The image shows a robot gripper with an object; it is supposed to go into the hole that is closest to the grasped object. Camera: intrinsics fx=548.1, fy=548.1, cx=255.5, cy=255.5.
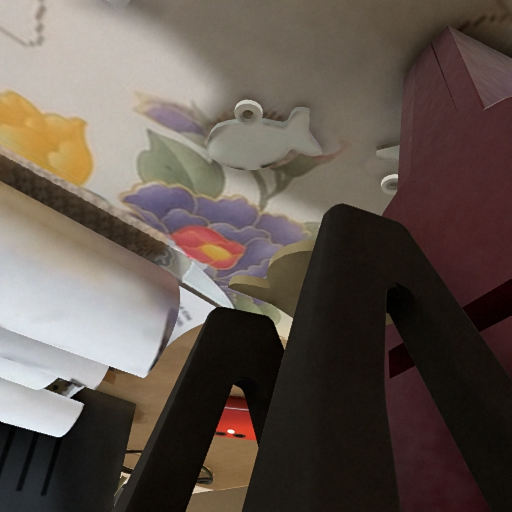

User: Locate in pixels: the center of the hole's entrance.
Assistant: [456, 327]
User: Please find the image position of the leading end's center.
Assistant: [388, 320]
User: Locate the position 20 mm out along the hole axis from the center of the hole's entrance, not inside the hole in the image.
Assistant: [371, 299]
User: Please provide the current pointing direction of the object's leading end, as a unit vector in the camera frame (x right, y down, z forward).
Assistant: [0.83, 0.42, 0.36]
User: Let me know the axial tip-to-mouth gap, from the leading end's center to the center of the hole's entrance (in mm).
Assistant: 11.3 mm
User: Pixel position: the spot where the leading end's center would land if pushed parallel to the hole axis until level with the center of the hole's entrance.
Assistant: [434, 334]
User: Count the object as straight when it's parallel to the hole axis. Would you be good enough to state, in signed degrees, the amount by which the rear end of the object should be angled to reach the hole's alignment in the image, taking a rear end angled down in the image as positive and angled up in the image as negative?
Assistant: +7.7°
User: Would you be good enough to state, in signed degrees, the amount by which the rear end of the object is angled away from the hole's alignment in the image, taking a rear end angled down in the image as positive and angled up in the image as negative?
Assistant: -7.7°
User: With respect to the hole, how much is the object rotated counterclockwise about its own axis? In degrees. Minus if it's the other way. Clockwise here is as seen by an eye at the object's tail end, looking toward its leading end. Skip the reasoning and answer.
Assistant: -12.9
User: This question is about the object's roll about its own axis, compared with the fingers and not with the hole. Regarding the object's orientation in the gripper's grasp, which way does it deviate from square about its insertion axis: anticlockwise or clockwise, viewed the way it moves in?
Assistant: Clockwise
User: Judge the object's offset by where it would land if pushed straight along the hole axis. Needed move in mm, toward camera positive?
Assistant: 6.1 mm
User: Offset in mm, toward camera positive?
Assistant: -6.1 mm
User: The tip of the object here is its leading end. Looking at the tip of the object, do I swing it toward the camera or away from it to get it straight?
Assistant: Toward
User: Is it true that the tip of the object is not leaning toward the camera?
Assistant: Yes
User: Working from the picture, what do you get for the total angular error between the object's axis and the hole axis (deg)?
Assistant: 9.1°
